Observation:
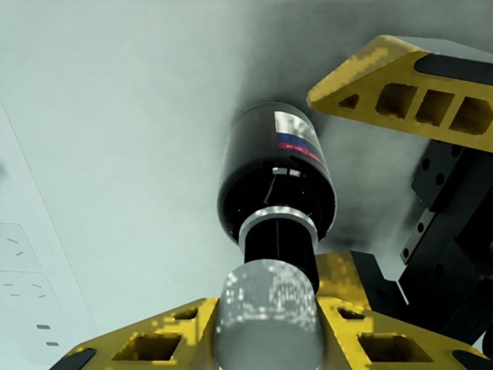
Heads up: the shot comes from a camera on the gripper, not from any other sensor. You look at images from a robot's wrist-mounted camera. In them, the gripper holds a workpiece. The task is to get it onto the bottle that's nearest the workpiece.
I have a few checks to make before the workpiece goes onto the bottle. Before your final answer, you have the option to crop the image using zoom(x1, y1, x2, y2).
zoom(140, 170, 340, 370)
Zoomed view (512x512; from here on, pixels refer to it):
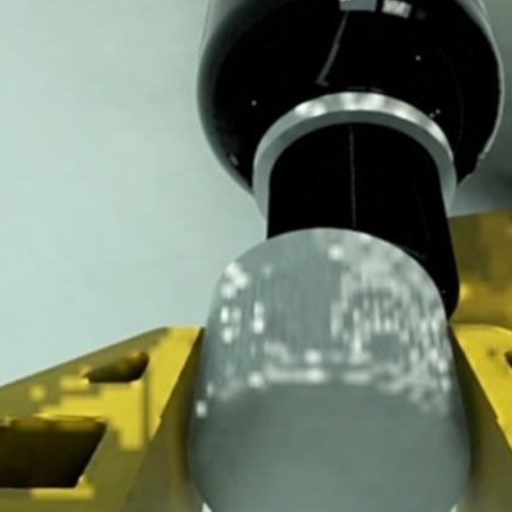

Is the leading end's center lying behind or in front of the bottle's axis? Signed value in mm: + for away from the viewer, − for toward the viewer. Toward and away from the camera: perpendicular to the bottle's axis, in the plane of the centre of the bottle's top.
0

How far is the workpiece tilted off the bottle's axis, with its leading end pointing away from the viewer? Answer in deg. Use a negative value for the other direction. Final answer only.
10.4

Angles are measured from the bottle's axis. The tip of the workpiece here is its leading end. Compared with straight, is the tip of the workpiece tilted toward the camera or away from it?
The tip is tilted 10.4° away from the camera.
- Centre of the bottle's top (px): [361, 295]
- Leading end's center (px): [324, 324]
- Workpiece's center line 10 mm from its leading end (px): [326, 392]
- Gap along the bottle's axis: 4 mm
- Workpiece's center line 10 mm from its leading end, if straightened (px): [326, 404]
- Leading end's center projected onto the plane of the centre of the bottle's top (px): [324, 298]
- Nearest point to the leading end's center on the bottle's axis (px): [362, 321]
